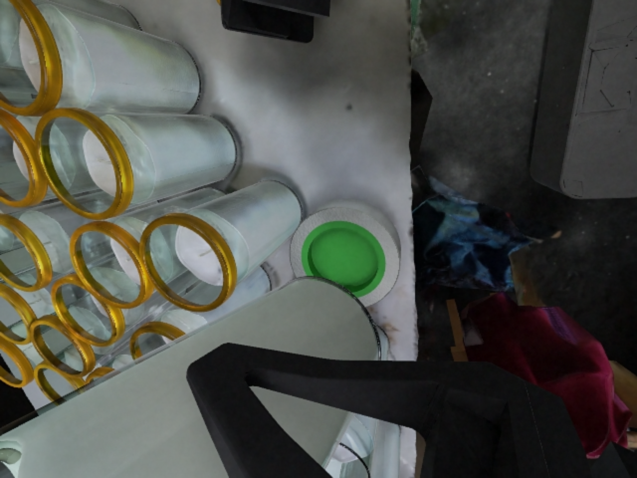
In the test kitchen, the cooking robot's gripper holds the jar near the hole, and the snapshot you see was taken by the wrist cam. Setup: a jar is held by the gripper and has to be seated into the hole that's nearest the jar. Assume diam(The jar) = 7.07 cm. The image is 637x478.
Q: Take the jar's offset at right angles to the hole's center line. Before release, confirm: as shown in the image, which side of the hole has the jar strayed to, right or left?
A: Right
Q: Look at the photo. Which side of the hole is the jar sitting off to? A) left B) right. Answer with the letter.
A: B
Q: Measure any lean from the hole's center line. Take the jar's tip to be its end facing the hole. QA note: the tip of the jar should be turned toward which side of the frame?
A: Left
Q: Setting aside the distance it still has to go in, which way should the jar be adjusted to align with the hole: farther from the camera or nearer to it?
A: Farther
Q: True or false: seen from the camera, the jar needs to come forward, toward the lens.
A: False
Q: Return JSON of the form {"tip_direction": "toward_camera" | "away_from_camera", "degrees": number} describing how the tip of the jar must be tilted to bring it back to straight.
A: {"tip_direction": "toward_camera", "degrees": 6}
